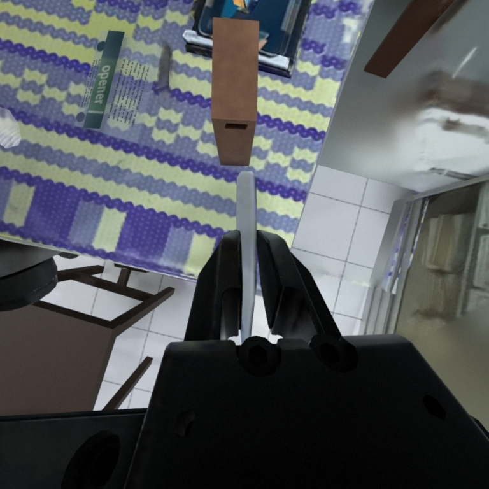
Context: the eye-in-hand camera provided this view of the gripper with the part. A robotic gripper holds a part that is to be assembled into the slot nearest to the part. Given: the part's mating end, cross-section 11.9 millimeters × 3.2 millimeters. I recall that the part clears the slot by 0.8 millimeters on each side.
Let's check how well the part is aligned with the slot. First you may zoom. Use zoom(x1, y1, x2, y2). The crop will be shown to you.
zoom(130, 70, 330, 270)
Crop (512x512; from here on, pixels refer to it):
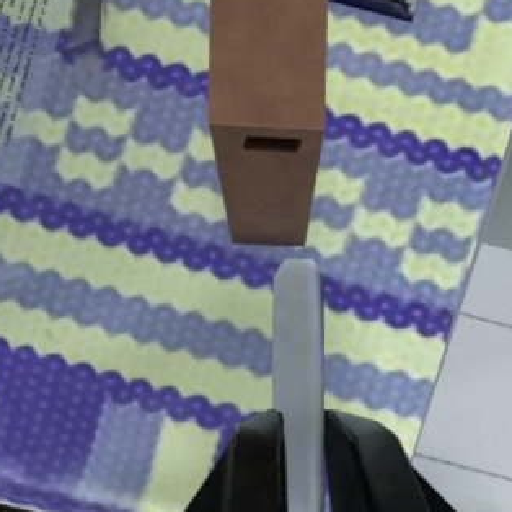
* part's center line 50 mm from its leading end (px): x=297, y=485
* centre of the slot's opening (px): x=272, y=144
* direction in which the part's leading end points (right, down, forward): [0.00, -0.99, -0.17]
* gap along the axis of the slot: 29 mm
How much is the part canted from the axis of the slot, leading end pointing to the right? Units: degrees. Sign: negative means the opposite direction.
-1.3
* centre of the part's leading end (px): x=298, y=259
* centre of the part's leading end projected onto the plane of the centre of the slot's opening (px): x=301, y=124
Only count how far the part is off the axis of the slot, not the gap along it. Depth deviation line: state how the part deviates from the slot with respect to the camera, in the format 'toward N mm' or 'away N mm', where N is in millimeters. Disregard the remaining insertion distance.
toward 7 mm
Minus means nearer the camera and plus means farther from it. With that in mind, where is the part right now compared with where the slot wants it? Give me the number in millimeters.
-7 mm
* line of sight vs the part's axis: 76.9°
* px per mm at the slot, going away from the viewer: 2.9
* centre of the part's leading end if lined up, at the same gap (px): x=269, y=271
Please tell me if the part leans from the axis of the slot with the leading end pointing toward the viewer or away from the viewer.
toward
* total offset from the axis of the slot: 9 mm
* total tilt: 9.5°
